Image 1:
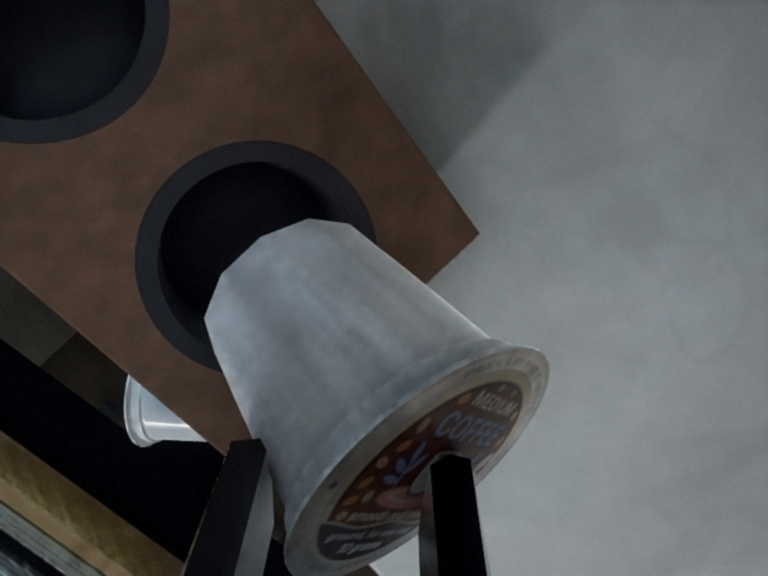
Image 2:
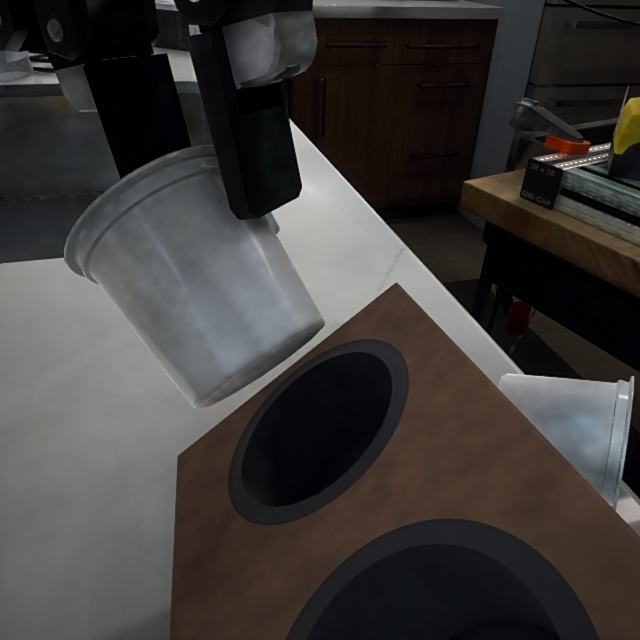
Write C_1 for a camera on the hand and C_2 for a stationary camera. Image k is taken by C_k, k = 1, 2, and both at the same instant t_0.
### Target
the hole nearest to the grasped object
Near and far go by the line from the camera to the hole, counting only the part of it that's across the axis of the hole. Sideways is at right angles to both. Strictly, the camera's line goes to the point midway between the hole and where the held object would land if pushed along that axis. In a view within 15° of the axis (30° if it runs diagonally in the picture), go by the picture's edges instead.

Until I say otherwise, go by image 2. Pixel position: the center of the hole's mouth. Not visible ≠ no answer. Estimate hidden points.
(313, 422)
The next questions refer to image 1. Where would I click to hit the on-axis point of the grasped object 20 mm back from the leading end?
(344, 361)
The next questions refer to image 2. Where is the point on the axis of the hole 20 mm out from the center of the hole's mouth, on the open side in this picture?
(260, 370)
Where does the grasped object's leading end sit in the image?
(263, 366)
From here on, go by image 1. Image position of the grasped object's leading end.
(292, 294)
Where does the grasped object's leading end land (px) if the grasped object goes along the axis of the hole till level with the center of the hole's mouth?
(277, 277)
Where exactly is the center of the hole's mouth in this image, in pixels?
(264, 263)
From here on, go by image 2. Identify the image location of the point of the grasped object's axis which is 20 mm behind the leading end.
(217, 298)
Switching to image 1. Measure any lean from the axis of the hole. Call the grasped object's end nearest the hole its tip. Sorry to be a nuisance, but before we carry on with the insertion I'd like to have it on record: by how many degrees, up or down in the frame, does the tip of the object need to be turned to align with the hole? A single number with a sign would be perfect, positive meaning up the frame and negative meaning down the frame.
-26.9°
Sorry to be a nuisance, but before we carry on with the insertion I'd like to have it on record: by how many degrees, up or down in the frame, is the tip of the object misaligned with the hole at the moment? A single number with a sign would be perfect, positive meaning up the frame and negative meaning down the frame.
+26.9°
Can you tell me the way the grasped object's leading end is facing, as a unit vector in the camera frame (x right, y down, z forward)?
[-0.57, -0.60, 0.57]
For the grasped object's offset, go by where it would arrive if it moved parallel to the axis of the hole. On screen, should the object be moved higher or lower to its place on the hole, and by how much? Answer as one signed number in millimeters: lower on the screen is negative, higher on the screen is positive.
+3.4 mm
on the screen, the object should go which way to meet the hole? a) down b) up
b
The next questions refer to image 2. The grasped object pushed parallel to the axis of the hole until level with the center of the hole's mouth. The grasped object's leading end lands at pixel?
(309, 412)
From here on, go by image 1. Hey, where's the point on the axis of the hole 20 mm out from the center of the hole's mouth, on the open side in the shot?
(279, 281)
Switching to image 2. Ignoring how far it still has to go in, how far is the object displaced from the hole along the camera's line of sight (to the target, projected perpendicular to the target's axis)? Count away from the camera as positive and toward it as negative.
+4.2 mm
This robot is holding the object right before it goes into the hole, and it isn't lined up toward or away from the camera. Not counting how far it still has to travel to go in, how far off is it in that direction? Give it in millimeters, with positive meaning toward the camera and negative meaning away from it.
-4.2 mm
